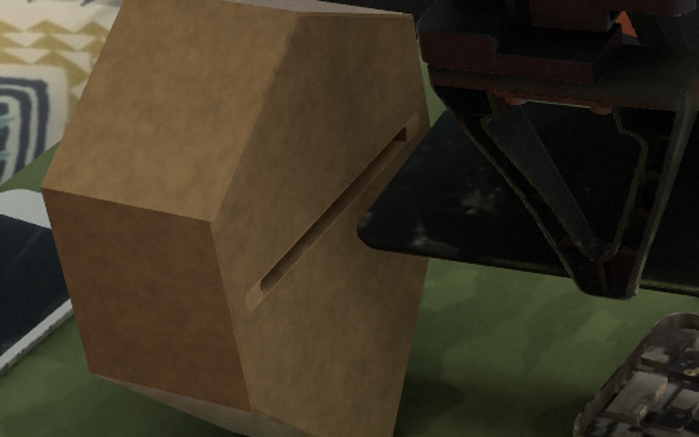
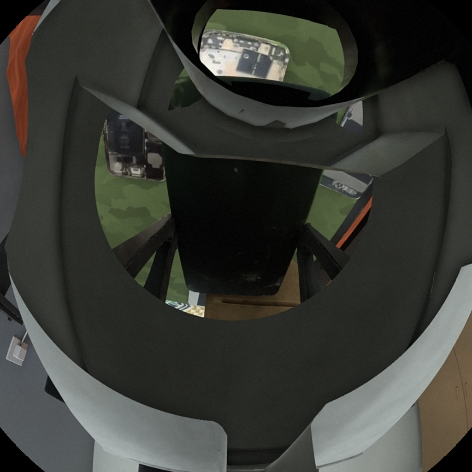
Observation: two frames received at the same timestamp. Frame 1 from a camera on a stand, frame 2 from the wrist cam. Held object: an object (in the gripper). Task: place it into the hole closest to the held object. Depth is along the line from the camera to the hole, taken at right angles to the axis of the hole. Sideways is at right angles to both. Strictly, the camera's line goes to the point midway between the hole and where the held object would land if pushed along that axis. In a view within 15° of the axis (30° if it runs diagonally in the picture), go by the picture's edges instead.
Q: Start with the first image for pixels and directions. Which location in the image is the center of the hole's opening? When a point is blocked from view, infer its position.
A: [336, 208]

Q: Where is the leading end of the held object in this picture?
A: [404, 166]

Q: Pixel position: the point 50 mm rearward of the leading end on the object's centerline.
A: [577, 189]

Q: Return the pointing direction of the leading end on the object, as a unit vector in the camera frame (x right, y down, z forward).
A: [-0.89, -0.13, 0.43]

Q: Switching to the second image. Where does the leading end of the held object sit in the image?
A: [231, 293]

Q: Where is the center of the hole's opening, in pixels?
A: [266, 303]

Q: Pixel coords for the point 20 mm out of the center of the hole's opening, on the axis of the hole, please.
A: [273, 291]

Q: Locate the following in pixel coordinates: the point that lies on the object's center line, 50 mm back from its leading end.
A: [235, 255]

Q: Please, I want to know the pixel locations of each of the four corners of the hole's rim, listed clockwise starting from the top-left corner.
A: [222, 297], [306, 302], [307, 307], [221, 303]

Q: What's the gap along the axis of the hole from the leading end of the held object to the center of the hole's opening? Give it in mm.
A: 3 mm

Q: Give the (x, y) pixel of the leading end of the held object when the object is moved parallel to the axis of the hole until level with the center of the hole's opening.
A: [231, 295]

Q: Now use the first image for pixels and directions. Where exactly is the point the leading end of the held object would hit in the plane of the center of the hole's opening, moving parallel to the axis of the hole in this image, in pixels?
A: [395, 164]

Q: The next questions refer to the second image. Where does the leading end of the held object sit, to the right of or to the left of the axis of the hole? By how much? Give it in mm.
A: left, 30 mm

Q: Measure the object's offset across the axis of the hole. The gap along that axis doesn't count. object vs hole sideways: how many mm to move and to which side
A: 30 mm, right

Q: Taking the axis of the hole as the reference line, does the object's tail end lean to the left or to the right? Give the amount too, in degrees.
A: left, 5°

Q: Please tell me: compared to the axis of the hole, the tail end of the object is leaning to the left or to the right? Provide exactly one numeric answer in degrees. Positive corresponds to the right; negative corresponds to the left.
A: -5

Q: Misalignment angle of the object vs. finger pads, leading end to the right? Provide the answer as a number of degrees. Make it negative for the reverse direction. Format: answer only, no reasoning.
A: 0

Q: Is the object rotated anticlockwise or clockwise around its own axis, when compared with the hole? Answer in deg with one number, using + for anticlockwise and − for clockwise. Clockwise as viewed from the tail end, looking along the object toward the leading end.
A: 0

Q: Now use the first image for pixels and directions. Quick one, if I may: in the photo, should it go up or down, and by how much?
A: Down, 14 mm
